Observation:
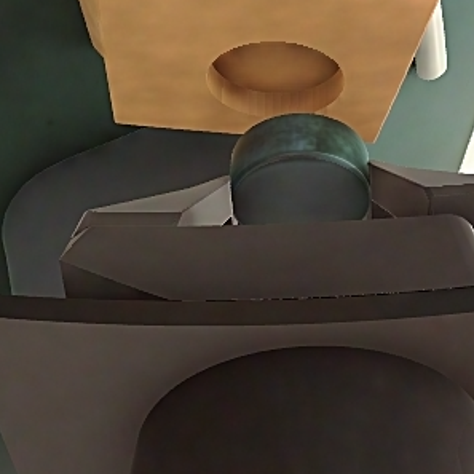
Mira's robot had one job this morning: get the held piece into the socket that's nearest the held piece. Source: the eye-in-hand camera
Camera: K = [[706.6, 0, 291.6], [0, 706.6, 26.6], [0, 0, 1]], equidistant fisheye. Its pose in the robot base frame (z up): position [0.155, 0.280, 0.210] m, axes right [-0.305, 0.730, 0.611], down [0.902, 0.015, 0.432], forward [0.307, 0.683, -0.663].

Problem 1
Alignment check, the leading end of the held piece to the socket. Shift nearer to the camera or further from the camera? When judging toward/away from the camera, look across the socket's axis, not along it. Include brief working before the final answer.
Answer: Leading end at (299, 162), socket at (275, 82)
Gap along the axis ≈ 23.0 mm
Pushed straight in, it lands at (300, 93)
Its miss has a component of 10.1 px further from the camera
Scale that way ≈ 1.84 px/mm
Offset = 10.1 / 1.84 = 5.5 mm
Answer: Nearer
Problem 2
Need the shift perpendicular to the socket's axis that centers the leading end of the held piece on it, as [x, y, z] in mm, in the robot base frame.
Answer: [-2.3, -8.4, -3.1]
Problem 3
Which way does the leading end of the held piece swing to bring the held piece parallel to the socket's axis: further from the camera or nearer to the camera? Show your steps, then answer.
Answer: Leading end at (299, 162)
10 mm back along its center line: (300, 189)
If it were straight, that would be at (299, 194)
The difference has a component of 4.3 px nearer to the camera
At about 1.51 px/mm, that's 4.3 / 1.51 = 2.8 mm
Its tail end leans asin(2.8 / 10) = 16° that way, so its leading end points further from the camera
Answer: Nearer
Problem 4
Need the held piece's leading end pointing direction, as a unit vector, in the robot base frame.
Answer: [-0.27, 0.54, -0.80]
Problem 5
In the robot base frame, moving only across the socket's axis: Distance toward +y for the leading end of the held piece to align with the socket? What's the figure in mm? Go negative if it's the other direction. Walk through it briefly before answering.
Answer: Move to the right ≈ -7.4 mm, along [-0.29, 0.73, 0.62]
Move further from the camera ≈ -5.5 mm, along [0.80, 0.54, -0.27]
y: -7.4 × 0.73 + -5.5 × 0.54 = -8.4 mm
Answer: -8.4
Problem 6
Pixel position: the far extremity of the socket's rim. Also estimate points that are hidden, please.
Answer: (275, 117)
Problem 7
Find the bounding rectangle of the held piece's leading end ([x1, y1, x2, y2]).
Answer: [231, 112, 368, 206]
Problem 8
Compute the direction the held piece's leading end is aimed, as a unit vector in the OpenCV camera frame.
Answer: [-0.01, -0.58, 0.81]
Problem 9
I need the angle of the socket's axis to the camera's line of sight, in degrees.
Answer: 57°
